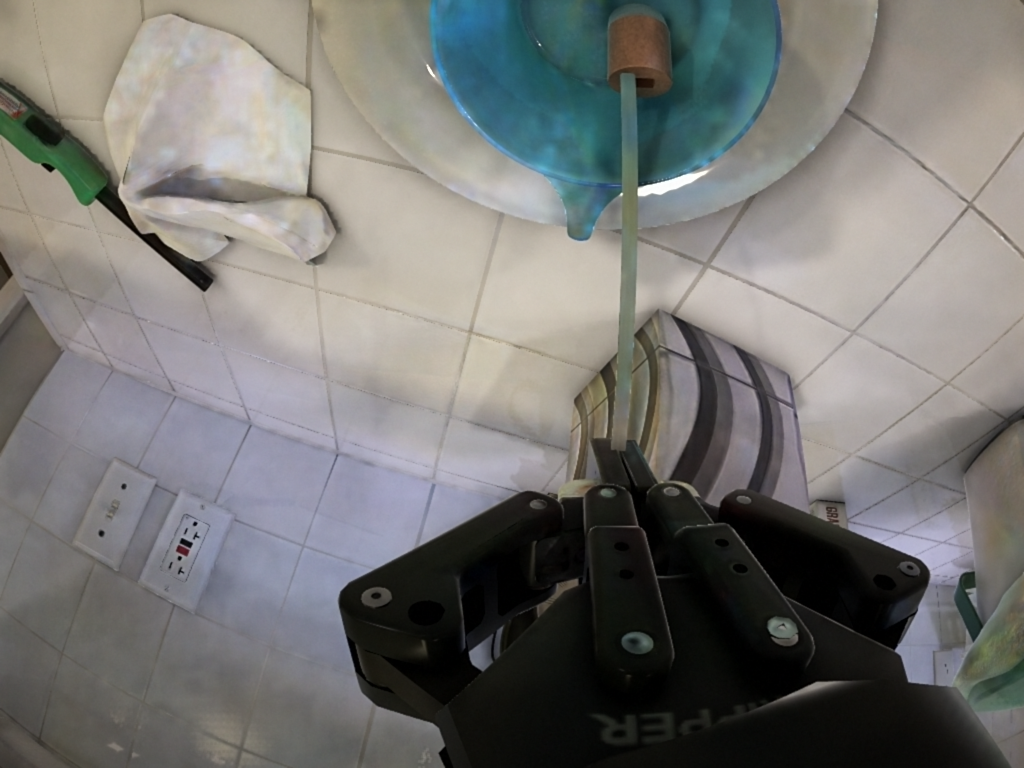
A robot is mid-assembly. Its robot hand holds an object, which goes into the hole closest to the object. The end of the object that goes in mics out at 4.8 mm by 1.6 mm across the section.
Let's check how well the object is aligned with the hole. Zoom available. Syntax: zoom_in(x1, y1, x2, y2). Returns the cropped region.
zoom_in(560, 20, 690, 150)
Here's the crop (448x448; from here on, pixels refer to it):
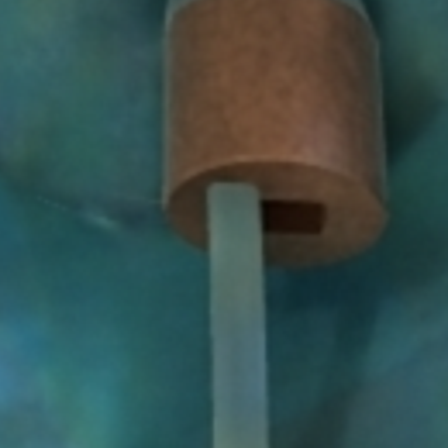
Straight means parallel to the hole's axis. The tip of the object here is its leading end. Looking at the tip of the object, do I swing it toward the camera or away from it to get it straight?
Away
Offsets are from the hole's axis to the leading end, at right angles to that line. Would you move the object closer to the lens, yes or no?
No
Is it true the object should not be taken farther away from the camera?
No
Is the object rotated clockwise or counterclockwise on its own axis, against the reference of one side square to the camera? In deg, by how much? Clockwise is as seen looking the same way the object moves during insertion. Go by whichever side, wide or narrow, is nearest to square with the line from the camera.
Can't tell exactly from this view: probably between 24 deg clockwise and 7 deg counterclockwise. A closer look or another angle would help.
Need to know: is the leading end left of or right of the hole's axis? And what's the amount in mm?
4 mm left
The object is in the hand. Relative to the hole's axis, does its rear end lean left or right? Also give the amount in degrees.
1 deg right
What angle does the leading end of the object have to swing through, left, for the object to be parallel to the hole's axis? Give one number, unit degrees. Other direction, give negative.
-1
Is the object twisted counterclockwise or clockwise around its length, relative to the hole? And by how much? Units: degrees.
Unclear from this view: probably between 11 deg clockwise and 19 deg counterclockwise. I'd look again from closer, or from another side.
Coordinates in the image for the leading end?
[233, 185]
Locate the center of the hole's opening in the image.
[275, 216]
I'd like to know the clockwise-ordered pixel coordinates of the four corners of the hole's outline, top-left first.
[224, 198], [327, 202], [325, 235], [226, 231]
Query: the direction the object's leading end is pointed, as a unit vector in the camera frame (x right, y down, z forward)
[0.02, -0.98, -0.20]
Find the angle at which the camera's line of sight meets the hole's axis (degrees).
59
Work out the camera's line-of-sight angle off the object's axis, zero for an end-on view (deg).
65
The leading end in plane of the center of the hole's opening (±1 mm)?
Yes
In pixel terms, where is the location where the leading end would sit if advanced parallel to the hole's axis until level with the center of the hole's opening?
[233, 180]
